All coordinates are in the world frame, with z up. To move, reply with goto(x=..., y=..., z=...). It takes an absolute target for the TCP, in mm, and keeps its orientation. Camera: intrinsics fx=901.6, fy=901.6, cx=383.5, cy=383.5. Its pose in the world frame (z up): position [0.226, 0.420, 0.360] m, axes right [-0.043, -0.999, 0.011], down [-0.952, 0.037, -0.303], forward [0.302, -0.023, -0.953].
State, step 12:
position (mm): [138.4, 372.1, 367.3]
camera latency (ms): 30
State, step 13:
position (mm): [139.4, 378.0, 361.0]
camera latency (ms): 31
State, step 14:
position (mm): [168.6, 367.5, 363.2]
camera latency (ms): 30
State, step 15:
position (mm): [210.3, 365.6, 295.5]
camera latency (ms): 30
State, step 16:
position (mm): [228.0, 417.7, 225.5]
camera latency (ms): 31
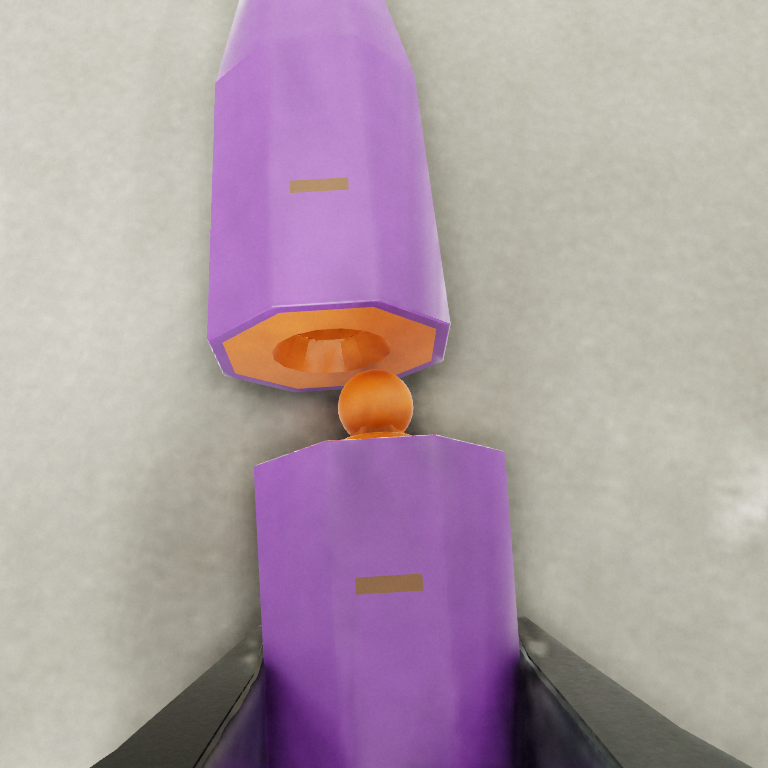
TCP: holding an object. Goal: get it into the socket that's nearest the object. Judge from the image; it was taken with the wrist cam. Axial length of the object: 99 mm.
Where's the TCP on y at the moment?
417.7 mm

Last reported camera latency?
31 ms

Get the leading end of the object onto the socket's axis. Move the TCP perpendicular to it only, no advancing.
goto(x=227.9, y=423.6, z=227.6)

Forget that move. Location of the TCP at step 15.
[210.3, 365.6, 295.5]
